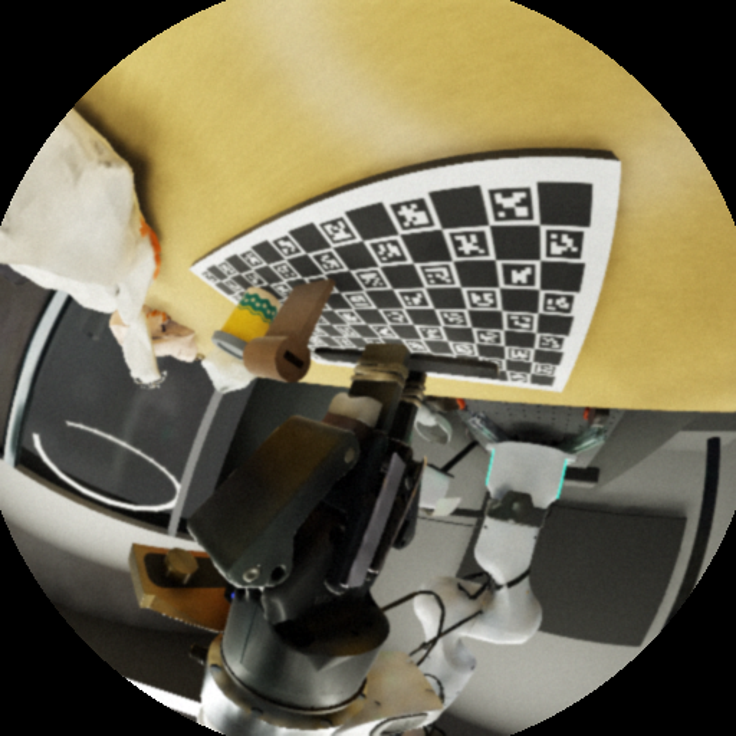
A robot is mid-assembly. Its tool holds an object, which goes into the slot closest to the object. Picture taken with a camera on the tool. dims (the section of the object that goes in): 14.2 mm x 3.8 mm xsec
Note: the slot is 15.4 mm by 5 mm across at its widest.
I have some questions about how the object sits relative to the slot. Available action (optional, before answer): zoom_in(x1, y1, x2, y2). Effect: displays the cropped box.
zoom_in(260, 290, 410, 440)
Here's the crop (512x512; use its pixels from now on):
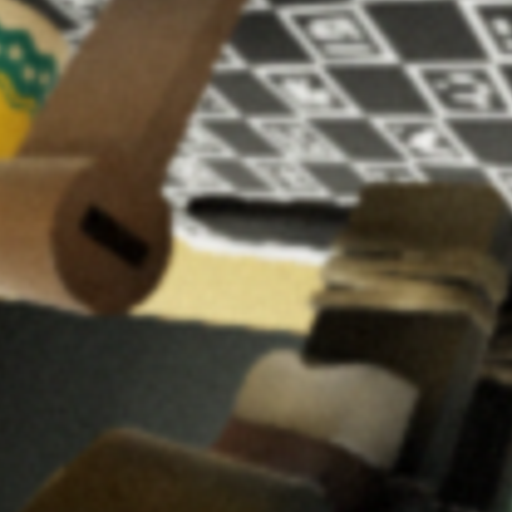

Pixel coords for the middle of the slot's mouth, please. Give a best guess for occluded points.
(115, 237)

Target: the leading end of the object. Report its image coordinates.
(202, 216)

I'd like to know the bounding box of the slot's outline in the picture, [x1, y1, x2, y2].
[76, 201, 152, 272]

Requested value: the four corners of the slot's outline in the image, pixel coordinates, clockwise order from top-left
(90, 201), (152, 246), (140, 272), (76, 228)

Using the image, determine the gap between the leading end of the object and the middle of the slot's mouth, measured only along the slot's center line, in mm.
1.4 mm

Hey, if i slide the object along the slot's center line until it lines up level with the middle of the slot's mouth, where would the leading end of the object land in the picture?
(197, 215)

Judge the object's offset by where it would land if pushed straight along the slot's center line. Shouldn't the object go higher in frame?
No

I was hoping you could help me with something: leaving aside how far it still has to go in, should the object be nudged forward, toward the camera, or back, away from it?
forward

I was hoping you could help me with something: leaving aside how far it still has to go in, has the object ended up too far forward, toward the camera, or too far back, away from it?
back
